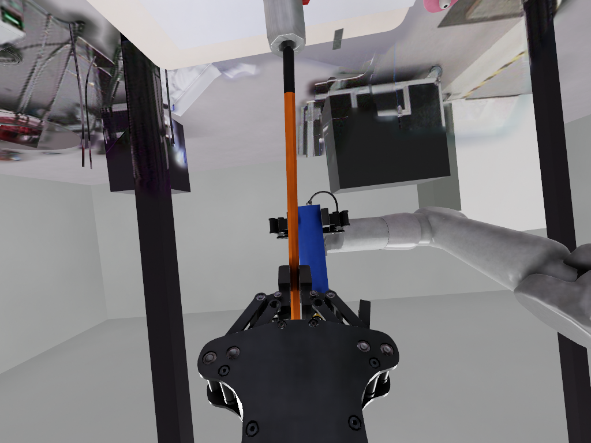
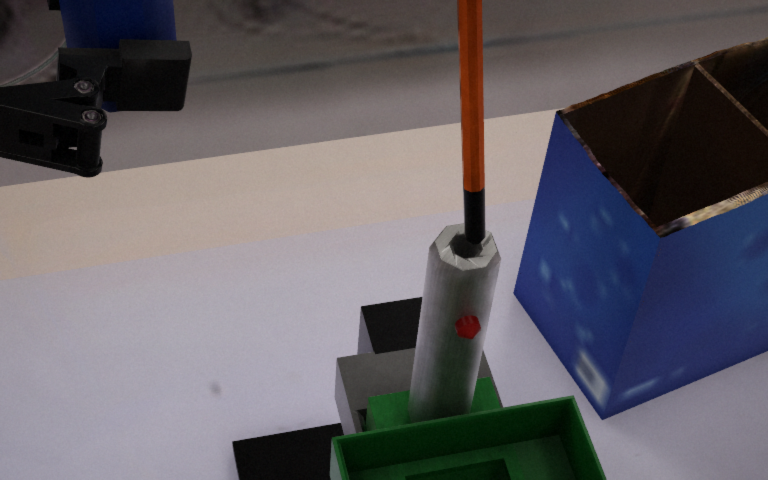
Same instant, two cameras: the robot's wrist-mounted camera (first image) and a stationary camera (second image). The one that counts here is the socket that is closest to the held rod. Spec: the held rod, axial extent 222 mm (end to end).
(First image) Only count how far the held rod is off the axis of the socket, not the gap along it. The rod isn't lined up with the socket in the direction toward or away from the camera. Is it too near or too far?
Too near

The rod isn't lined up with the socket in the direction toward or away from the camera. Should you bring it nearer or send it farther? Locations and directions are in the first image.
Farther

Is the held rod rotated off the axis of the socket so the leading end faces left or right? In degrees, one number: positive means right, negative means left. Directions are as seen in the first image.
+5

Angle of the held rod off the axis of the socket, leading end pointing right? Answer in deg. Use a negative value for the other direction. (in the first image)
+5

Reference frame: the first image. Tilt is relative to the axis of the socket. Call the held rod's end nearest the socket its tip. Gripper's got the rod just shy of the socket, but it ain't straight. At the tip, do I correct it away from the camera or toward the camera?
Away
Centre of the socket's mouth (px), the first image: (287, 46)
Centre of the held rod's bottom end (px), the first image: (288, 47)
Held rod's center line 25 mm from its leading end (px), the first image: (289, 89)
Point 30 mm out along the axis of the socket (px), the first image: (292, 94)
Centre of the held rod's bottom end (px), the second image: (475, 241)
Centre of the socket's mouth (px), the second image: (466, 245)
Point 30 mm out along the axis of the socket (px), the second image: (476, 188)
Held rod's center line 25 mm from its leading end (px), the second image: (473, 190)
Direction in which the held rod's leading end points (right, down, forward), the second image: [0.07, 0.69, 0.72]
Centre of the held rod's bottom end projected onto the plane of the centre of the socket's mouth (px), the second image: (474, 245)
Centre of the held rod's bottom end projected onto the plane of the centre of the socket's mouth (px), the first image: (287, 43)

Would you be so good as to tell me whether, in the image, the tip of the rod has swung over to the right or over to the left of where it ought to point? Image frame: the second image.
It has swung 8° over to the right.
